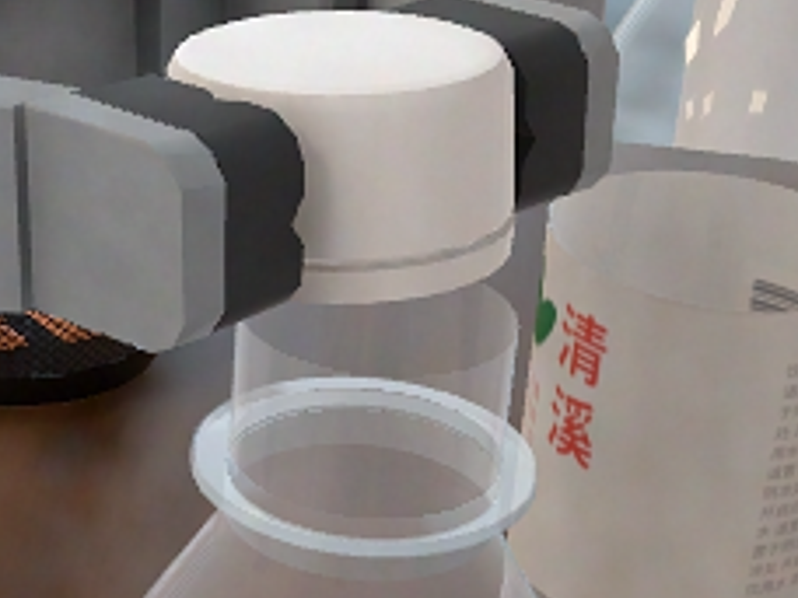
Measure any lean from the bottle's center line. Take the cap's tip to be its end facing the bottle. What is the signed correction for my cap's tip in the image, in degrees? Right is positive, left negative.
-5.2°

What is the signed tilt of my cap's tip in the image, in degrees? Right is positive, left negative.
5.2°

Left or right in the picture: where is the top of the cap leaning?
Left

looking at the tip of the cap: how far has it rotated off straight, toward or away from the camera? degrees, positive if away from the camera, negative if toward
-4.9°

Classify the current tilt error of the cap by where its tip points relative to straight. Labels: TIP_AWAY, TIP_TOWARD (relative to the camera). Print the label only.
TIP_TOWARD

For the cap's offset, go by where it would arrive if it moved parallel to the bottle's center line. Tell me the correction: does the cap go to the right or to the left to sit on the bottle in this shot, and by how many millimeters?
To the right, 3.7 millimeters

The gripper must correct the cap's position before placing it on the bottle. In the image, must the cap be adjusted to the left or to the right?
To the right

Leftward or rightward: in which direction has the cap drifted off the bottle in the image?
Leftward
